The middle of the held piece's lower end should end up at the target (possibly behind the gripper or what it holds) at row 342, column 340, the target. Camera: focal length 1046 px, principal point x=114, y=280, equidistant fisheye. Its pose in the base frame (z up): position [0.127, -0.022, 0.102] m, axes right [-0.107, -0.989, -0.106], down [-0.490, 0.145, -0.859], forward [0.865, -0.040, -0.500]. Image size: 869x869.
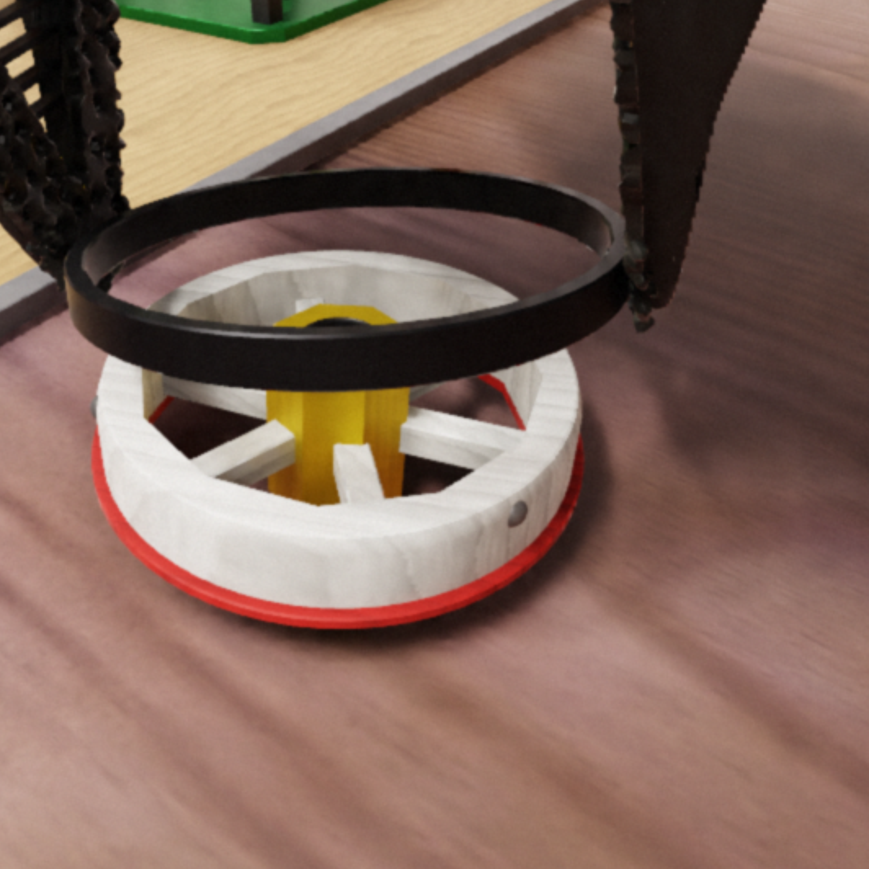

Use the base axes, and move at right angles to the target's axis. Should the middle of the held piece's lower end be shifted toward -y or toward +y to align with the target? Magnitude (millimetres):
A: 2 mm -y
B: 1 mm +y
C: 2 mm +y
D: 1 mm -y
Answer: C

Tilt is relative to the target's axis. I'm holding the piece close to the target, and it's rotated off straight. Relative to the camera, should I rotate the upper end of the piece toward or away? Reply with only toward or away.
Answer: toward

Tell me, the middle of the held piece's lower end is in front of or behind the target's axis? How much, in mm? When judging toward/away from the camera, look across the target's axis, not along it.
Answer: Behind, 2 mm

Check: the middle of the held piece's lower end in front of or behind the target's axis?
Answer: Behind

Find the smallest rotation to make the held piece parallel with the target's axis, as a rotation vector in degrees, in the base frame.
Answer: [-1, -12, 0]

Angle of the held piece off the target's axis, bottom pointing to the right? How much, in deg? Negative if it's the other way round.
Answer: 3

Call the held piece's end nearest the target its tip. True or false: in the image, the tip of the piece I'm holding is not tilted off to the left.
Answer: True

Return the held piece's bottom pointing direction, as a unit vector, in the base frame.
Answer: [-0.21, 0.01, -0.98]

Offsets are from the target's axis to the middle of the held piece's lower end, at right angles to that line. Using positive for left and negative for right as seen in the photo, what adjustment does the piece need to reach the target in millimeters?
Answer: +1 mm

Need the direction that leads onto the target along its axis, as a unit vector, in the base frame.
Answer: [0.00, 0.00, -1.00]

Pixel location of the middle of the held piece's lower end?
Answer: x=348, y=274

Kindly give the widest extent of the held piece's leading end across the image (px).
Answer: 561 px

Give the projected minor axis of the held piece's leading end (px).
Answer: 189 px

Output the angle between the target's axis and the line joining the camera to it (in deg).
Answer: 56°

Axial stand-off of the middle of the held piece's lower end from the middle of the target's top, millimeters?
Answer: 9 mm

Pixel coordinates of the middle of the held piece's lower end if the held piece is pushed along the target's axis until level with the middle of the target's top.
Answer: x=348, y=334
